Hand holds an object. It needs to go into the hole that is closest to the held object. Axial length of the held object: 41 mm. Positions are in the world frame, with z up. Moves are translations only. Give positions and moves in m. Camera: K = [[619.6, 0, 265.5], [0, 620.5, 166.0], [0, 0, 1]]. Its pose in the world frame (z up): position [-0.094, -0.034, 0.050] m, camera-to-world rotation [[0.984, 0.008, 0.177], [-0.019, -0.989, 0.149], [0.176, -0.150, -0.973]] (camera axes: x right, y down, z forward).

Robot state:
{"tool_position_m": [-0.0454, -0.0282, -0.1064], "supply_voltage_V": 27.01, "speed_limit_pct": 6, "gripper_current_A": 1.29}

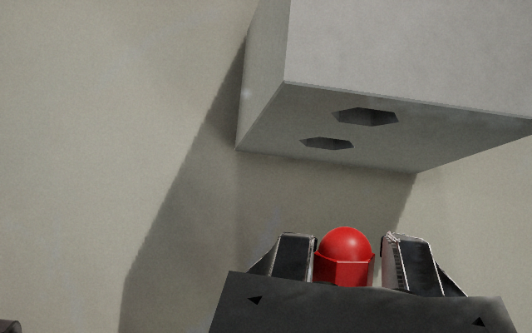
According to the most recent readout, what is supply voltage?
27.01 V

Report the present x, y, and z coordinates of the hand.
[-0.0454, -0.0282, -0.1064]

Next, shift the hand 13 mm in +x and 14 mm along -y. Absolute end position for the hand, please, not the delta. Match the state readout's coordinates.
[-0.0324, -0.0422, -0.1064]
